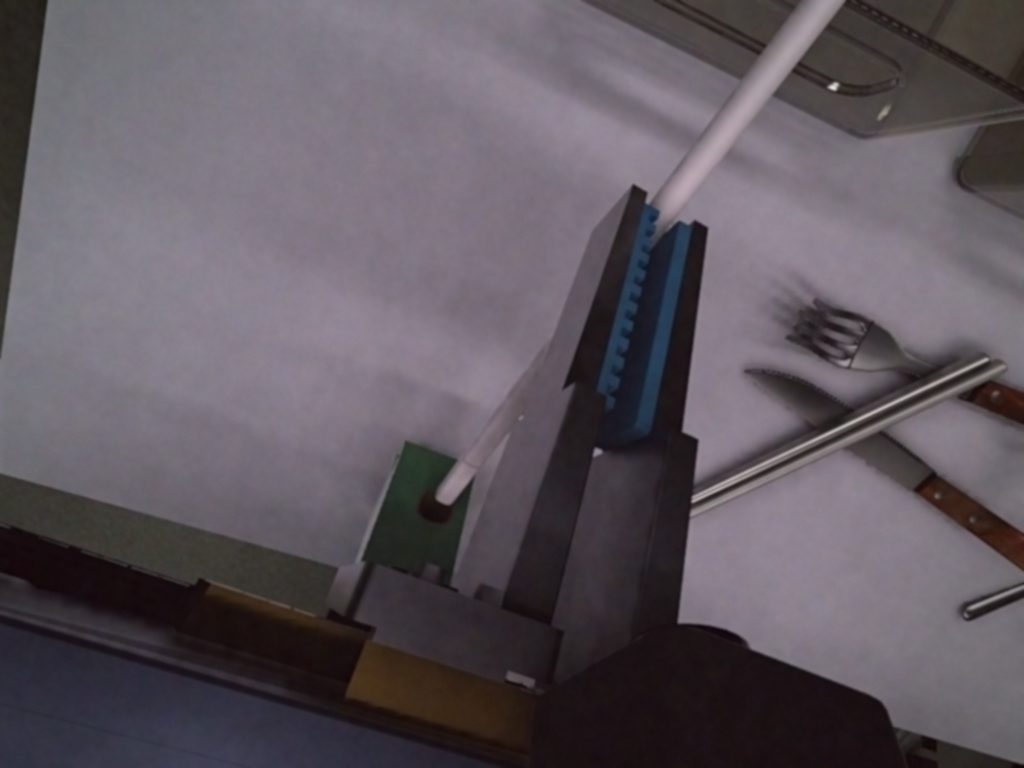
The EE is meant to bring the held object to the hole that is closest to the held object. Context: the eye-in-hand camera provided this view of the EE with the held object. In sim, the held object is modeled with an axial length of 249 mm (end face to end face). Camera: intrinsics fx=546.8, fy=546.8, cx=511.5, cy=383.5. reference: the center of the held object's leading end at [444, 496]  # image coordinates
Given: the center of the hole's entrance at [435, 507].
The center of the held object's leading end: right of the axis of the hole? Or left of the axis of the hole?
Right
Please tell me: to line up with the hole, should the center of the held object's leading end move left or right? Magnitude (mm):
Left, 0.7 mm
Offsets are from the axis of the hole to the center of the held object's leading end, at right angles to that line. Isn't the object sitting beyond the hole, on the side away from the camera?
Yes
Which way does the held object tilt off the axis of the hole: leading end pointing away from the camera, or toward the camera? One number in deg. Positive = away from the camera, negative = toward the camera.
1
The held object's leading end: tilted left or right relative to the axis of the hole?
Left
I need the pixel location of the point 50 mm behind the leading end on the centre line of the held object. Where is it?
[505, 416]
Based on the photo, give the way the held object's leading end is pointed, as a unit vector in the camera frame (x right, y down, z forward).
[-0.45, 0.62, 0.65]
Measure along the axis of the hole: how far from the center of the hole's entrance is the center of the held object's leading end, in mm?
1.6 mm
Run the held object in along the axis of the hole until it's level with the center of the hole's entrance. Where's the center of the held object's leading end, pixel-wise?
[442, 498]
